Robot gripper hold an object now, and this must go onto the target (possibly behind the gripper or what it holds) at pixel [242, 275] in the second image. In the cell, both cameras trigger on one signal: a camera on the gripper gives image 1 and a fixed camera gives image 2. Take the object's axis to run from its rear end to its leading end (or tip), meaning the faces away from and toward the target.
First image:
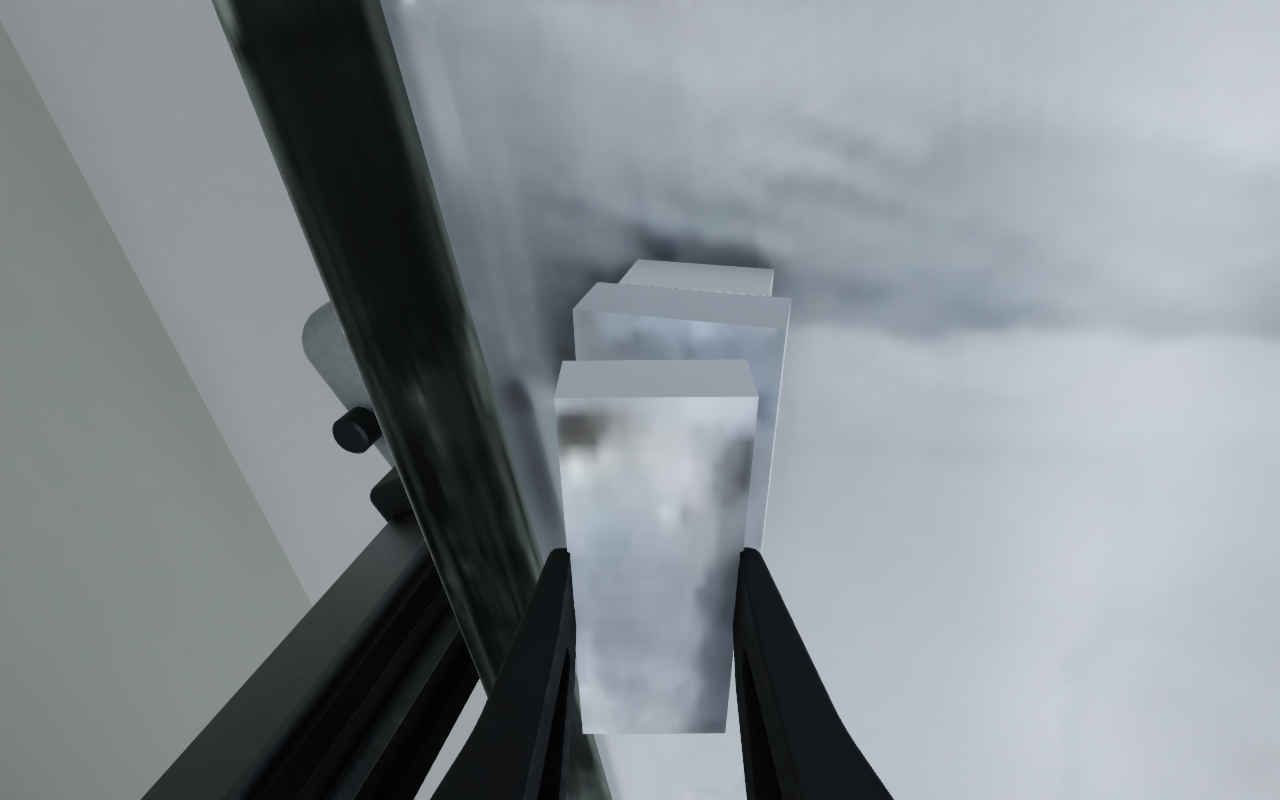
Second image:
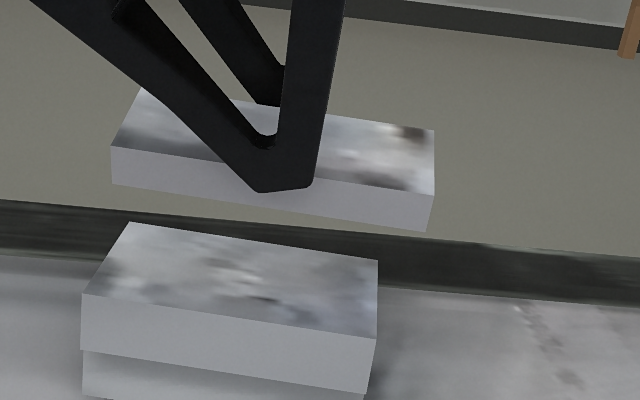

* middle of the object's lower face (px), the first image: (653, 548)
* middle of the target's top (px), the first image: (672, 469)
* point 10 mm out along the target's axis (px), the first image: (662, 495)
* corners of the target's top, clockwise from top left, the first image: (570, 307), (788, 328), (756, 603), (588, 571)
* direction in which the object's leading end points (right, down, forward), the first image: [0.00, -0.51, 0.86]
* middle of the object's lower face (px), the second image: (276, 174)
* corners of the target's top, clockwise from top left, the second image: (128, 220), (379, 259), (377, 340), (79, 293)
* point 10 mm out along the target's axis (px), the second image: (245, 243)
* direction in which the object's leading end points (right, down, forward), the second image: [-0.11, 0.78, 0.61]
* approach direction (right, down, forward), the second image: [-0.14, 0.91, 0.39]
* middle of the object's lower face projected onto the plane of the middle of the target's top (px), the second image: (262, 284)
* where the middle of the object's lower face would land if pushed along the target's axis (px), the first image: (688, 449)

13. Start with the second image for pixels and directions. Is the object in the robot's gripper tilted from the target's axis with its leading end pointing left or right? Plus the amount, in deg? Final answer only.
right, 1 degree

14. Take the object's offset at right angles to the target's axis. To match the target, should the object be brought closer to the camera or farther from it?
Farther

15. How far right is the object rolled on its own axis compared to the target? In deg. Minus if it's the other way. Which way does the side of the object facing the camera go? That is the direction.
0

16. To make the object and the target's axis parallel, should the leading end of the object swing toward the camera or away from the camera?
toward

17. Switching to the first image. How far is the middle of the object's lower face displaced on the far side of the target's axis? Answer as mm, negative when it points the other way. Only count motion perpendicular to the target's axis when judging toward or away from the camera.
-7.0

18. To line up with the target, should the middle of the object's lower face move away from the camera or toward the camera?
away
